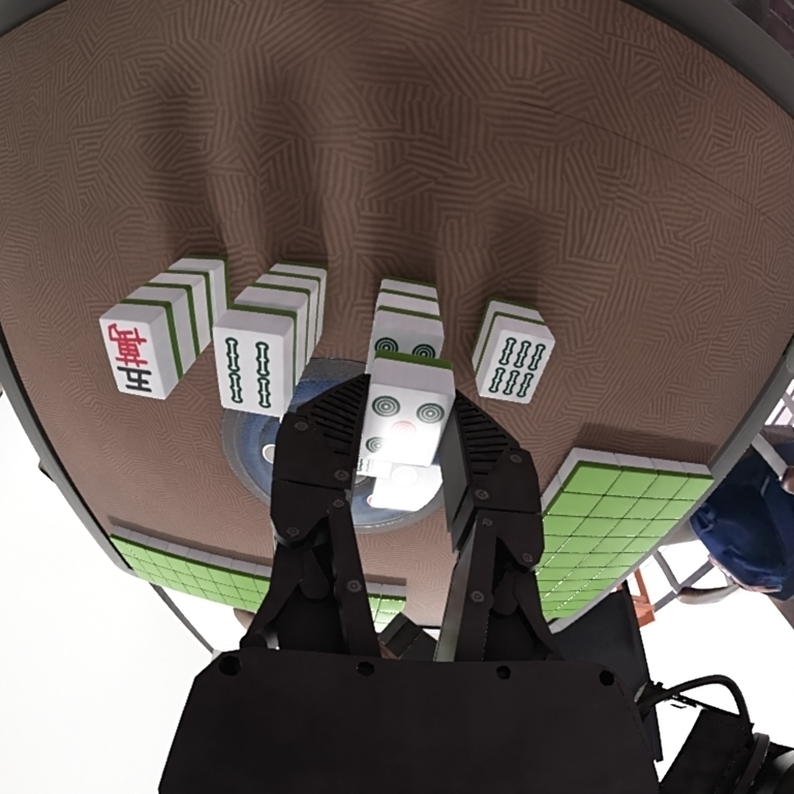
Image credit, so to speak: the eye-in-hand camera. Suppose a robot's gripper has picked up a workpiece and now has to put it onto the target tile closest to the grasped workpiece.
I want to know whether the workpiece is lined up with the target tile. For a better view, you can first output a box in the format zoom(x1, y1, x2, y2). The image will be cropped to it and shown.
zoom(310, 290, 480, 460)
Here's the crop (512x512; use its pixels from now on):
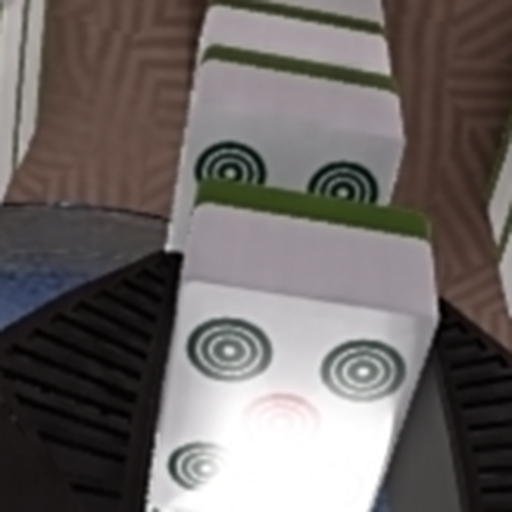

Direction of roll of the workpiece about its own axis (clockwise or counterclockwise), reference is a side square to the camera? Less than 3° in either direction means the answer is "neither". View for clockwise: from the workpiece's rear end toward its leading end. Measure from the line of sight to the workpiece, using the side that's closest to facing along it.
clockwise

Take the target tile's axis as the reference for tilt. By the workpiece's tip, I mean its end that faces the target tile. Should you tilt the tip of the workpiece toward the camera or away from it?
away

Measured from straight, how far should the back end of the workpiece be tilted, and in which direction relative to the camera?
3°, toward the camera

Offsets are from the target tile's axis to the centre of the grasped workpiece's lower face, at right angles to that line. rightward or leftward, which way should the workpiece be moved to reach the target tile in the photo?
leftward

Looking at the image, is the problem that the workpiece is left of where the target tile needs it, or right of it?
It's right of it.

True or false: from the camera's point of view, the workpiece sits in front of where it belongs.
False

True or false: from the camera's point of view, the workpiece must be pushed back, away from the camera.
False

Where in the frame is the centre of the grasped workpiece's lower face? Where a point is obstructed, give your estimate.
(288, 313)

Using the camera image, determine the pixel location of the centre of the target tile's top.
(273, 244)

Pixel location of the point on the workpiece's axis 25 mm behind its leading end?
(281, 423)

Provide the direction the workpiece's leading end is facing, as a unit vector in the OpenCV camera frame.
[0.05, -0.65, 0.76]

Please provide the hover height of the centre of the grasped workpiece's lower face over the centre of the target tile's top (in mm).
16.0 mm

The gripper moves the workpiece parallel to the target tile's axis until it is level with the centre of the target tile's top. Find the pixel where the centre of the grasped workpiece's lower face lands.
(290, 258)

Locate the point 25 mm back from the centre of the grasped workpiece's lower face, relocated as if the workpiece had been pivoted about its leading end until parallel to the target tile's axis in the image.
(284, 415)
